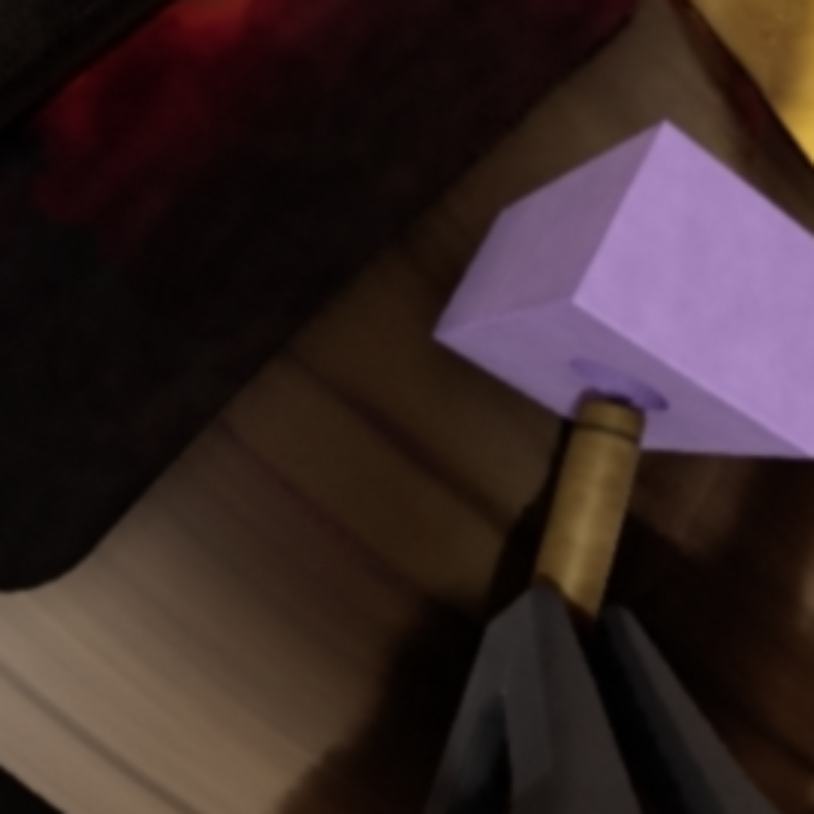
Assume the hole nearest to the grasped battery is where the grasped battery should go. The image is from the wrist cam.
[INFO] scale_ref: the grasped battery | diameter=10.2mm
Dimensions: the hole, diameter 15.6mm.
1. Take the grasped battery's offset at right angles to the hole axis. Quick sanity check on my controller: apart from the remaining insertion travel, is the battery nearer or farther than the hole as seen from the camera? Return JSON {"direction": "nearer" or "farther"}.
{"direction": "farther"}
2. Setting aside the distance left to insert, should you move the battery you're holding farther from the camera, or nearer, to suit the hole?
Nearer
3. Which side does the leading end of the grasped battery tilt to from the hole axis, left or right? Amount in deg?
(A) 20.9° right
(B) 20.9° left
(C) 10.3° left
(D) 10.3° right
C
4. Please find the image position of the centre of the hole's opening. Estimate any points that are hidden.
(618, 385)
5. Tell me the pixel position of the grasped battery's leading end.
(615, 402)
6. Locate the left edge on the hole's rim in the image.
(569, 361)
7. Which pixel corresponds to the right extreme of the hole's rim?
(668, 408)
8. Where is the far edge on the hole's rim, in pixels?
(613, 396)
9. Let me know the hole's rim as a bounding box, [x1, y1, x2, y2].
[569, 358, 668, 410]
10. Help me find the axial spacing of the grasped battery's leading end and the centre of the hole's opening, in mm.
1.3 mm
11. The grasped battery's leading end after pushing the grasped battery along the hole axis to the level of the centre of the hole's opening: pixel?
(619, 394)
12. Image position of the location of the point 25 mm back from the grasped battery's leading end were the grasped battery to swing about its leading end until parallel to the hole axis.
(543, 554)
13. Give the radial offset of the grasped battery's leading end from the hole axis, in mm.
5.0 mm
